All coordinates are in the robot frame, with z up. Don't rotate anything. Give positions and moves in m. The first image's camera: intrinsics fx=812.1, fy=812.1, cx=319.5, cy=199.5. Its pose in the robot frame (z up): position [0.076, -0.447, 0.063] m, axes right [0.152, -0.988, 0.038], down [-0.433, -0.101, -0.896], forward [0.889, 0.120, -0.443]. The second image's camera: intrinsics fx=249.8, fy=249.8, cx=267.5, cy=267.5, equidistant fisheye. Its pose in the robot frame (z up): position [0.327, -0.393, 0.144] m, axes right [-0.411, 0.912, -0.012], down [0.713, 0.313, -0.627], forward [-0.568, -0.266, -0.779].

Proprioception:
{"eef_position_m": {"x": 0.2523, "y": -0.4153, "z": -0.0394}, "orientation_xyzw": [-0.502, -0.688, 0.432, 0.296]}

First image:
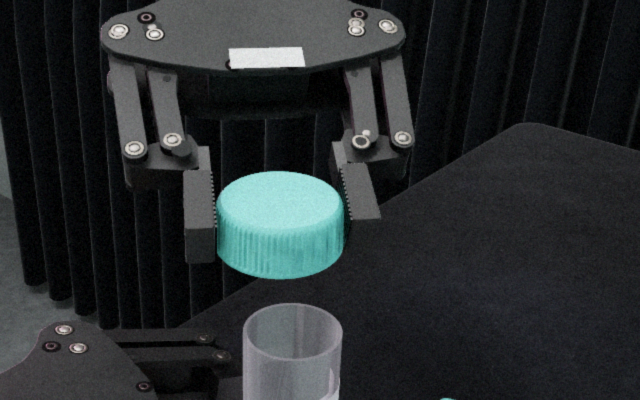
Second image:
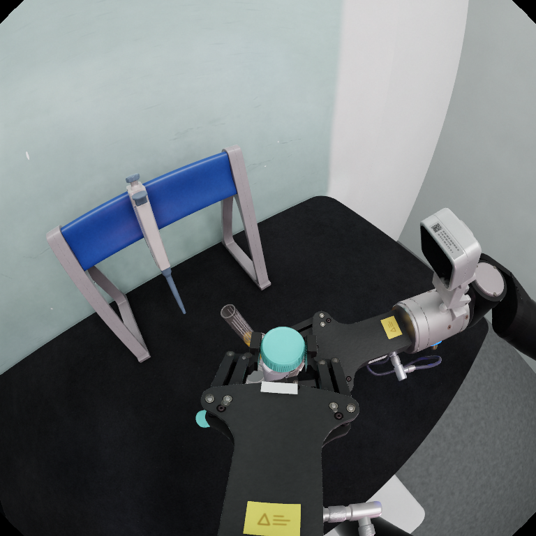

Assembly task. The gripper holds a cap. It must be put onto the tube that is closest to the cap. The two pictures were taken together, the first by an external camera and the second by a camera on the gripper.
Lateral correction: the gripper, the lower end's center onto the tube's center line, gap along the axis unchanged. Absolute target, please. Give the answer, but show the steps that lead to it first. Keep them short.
Now at {"x": 0.2523, "y": -0.4153, "z": -0.0394}
Move by {"x": -0.0005, "y": -0.0044, "z": 0.0000}
x: 0.2523 - 0.0005 = 0.2518
y: -0.4153 - 0.0044 = -0.4197
z: -0.0394 + 0.0000 = -0.0394
Answer: {"x": 0.2518, "y": -0.4197, "z": -0.0394}
